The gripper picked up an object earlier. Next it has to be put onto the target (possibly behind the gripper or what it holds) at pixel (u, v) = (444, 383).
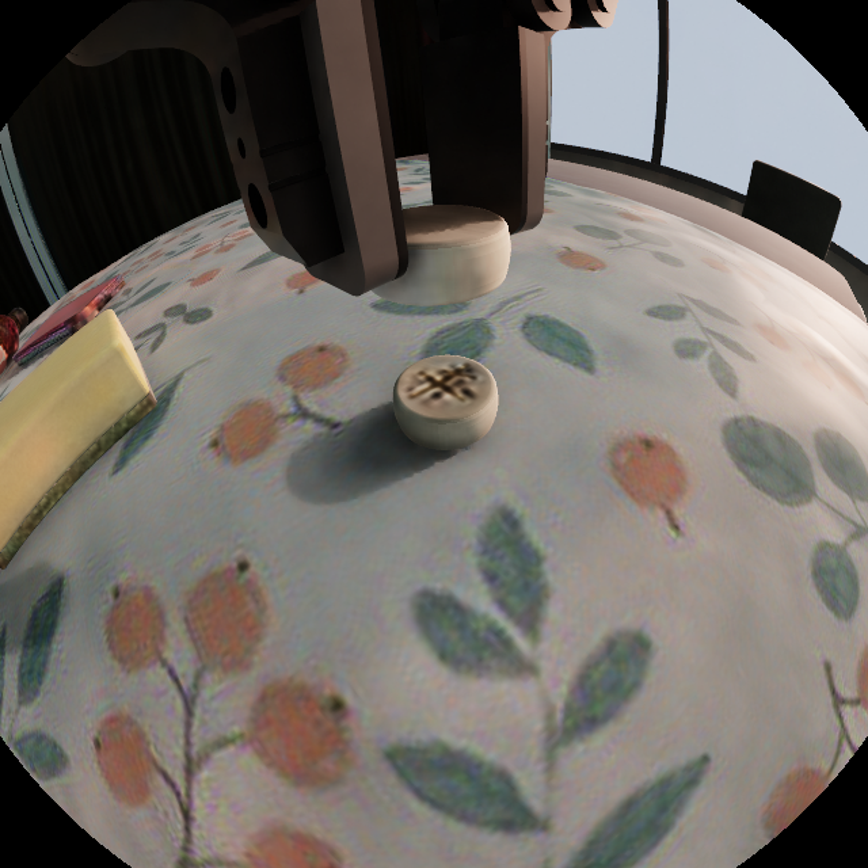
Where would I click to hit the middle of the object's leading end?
[436, 275]
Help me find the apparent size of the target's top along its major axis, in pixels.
104 px
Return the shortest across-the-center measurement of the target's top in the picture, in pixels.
68 px
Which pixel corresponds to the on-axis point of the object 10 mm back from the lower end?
[432, 220]
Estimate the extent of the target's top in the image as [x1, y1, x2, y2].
[392, 353, 496, 421]
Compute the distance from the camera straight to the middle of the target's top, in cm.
8.3 cm
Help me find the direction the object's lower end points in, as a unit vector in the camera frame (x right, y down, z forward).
[0.07, 0.64, 0.76]
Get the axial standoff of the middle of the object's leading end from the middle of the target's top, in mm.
28 mm
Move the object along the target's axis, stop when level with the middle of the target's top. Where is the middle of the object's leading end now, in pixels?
[444, 395]
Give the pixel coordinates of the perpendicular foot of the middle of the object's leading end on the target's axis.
[436, 266]
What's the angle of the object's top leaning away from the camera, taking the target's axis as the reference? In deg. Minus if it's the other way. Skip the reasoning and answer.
-1
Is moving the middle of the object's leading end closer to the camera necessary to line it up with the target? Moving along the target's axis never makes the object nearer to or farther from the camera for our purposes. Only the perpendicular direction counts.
No
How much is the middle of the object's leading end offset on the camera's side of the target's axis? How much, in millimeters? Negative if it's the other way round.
+4
